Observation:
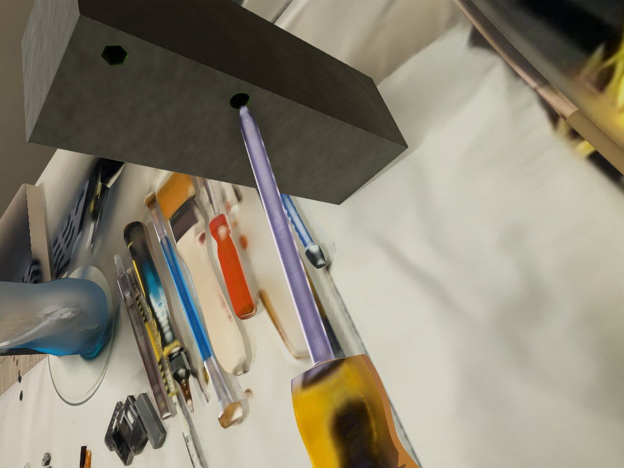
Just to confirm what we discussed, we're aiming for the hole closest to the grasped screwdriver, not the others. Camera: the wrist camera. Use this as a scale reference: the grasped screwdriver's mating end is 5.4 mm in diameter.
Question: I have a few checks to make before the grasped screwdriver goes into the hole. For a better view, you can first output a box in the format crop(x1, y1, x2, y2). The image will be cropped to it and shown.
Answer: crop(170, 80, 310, 220)
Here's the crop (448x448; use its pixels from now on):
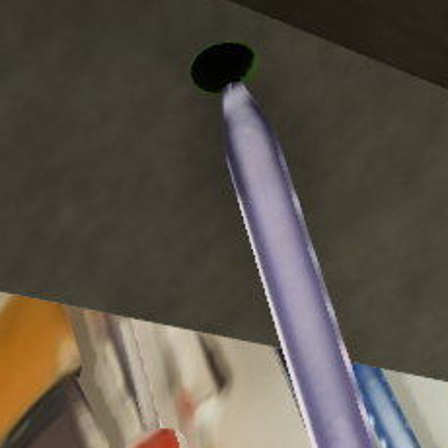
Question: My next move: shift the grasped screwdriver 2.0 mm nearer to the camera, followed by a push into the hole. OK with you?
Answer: Not yet. That move goes the wrong way. Swing the grasped screwdriver's rear end 2° nearer to the camera, pivoting on its leading end. Shift the grasped screwdriver 2.0 mm further from the camera. Then push it straight in.
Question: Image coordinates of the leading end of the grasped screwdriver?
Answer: (234, 89)
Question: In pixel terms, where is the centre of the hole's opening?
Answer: (224, 68)
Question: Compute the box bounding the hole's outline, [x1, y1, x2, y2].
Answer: [190, 42, 257, 93]
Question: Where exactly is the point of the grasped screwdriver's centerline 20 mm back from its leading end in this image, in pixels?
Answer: (286, 257)
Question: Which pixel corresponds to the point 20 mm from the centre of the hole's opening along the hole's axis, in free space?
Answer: (276, 222)
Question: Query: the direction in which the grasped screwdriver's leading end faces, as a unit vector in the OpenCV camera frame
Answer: [-0.30, -0.87, 0.38]
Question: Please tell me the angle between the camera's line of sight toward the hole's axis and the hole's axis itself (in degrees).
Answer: 46°
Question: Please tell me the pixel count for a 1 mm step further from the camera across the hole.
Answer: 7.4
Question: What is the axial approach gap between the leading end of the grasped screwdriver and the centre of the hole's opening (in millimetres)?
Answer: 5.0 mm
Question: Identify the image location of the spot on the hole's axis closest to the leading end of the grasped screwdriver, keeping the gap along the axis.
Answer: (236, 104)
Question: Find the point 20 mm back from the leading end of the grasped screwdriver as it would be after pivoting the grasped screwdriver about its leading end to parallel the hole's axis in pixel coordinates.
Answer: (288, 250)
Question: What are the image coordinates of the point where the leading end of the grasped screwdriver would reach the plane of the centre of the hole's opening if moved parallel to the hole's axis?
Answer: (221, 53)
